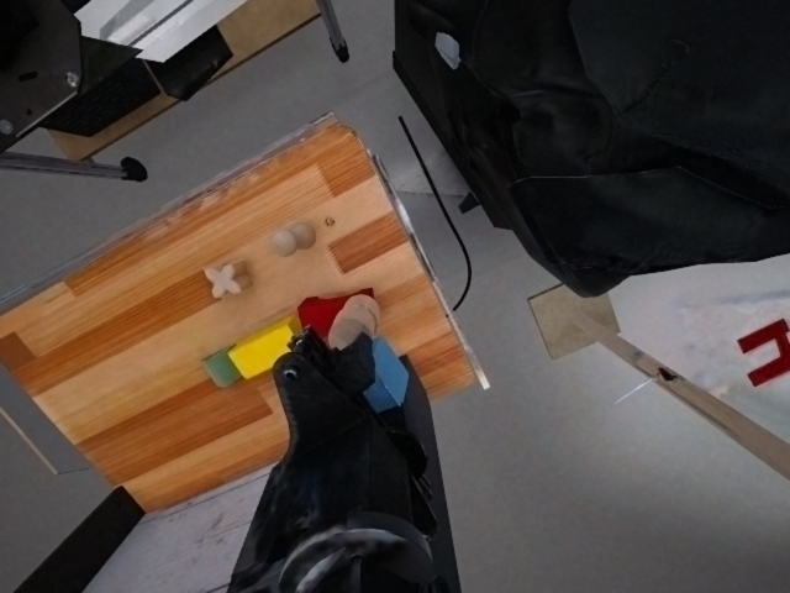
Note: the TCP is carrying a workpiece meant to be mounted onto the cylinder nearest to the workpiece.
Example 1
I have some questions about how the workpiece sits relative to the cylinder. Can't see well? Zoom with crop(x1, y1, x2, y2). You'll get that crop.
crop(290, 260, 460, 430)
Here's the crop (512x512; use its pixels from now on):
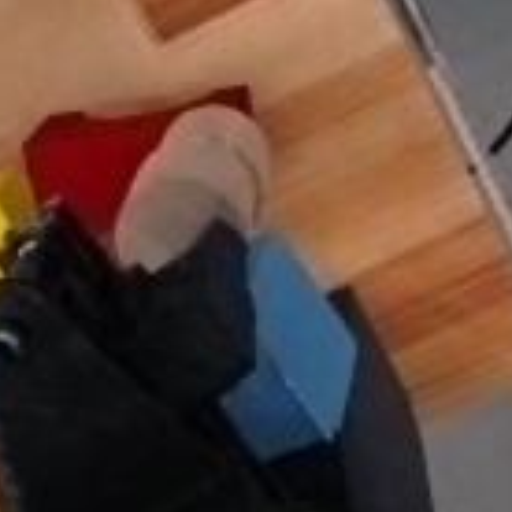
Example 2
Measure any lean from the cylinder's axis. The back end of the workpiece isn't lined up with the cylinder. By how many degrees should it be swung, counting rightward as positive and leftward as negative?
+7°
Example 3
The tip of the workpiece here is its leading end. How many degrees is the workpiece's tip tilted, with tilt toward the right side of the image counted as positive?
7°
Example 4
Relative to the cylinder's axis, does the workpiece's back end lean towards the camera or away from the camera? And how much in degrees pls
11° away
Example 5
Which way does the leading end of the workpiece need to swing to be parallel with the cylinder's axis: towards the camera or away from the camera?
Away
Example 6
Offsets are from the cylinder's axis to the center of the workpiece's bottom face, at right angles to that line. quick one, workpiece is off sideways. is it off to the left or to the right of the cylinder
to the right
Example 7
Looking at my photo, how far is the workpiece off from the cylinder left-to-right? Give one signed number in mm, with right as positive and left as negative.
+18.1 mm
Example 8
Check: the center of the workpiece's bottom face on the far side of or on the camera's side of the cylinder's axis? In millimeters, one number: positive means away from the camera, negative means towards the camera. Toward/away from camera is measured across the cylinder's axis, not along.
+0.8
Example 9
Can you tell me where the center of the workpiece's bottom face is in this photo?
[254, 312]
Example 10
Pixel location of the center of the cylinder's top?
[180, 240]
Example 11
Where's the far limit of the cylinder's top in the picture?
[167, 299]
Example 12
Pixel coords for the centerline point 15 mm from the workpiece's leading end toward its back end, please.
[236, 360]
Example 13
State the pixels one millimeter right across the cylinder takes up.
4.7
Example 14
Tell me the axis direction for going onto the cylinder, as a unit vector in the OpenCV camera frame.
[0.01, -0.26, 0.97]
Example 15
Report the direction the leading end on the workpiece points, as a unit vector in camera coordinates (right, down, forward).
[0.16, -0.41, 0.90]
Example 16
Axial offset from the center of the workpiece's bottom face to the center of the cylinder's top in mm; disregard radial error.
24.2 mm
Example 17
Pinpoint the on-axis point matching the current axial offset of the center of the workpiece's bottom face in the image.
[164, 287]
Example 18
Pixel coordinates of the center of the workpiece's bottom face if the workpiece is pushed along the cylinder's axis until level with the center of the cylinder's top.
[261, 262]
